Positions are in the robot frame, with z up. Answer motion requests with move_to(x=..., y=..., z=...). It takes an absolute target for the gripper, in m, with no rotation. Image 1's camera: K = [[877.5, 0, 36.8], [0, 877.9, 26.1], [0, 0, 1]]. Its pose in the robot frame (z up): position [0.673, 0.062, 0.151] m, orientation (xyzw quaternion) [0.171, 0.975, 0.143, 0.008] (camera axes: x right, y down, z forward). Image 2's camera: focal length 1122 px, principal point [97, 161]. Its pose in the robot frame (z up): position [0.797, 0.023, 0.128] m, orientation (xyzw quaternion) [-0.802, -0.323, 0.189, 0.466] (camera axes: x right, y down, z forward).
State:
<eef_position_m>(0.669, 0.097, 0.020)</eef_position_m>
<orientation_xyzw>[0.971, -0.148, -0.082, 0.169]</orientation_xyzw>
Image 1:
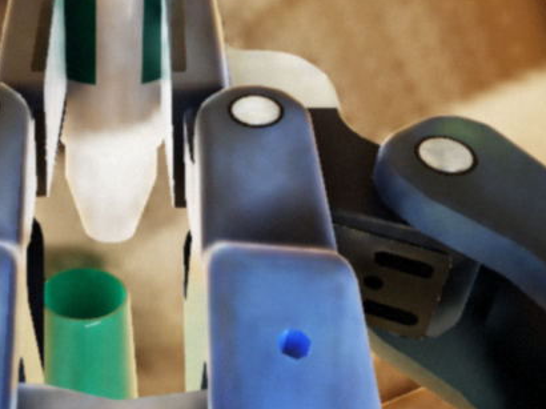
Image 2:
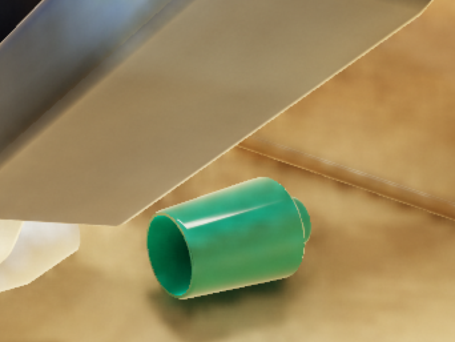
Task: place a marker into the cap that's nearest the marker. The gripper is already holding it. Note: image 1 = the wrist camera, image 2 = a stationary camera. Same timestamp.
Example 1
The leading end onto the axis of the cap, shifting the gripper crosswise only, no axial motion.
move_to(x=0.673, y=0.095, z=0.012)
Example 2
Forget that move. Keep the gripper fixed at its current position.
move_to(x=0.669, y=0.097, z=0.020)
